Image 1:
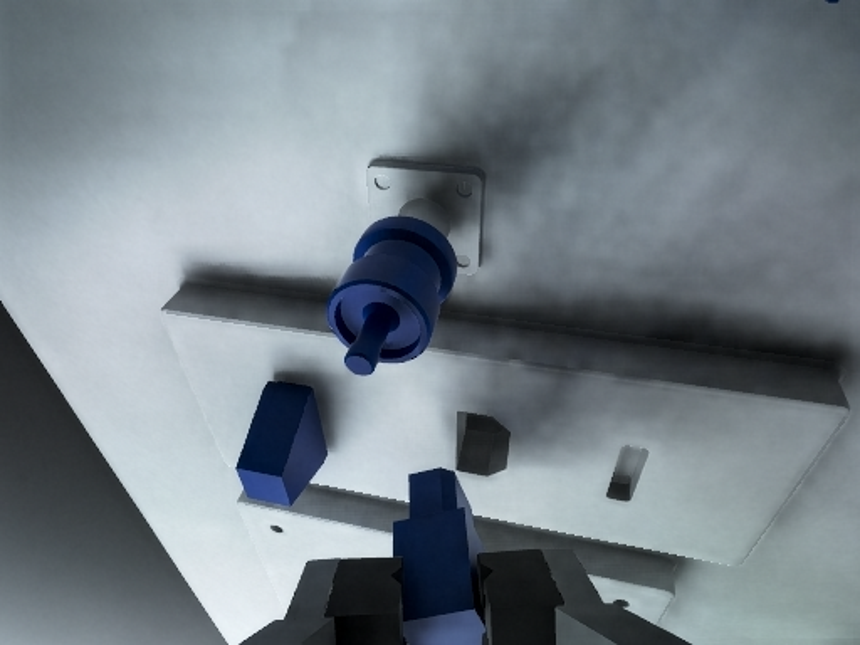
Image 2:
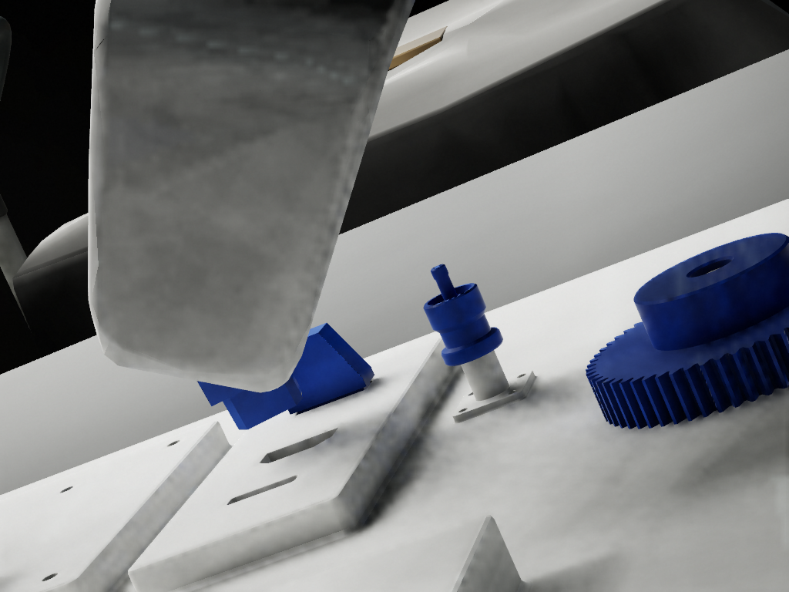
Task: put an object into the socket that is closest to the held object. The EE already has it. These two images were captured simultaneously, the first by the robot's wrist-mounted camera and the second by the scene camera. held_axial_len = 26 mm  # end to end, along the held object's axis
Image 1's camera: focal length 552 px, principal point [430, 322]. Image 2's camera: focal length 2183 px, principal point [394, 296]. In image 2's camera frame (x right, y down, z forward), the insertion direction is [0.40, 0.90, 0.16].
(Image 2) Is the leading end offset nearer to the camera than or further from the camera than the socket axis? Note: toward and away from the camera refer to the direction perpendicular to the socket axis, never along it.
further
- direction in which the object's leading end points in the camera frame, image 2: [0.42, 0.81, 0.41]
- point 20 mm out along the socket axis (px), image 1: [461, 542]
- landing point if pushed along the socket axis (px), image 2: [286, 445]

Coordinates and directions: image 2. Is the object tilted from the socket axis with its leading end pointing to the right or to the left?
right
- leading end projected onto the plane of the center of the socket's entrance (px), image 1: [452, 455]
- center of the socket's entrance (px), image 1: [480, 446]
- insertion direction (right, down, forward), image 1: [0.23, -0.63, 0.74]
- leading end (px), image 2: [270, 410]

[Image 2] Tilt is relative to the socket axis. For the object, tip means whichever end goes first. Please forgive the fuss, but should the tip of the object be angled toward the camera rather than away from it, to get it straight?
Yes

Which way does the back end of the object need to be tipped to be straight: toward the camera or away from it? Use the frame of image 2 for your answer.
The back end needs to be tipped away from the camera.
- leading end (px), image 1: [442, 494]
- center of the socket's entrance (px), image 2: [298, 446]

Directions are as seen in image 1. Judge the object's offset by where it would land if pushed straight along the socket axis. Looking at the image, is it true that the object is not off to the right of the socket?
Yes

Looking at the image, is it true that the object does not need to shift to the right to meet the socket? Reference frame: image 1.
No
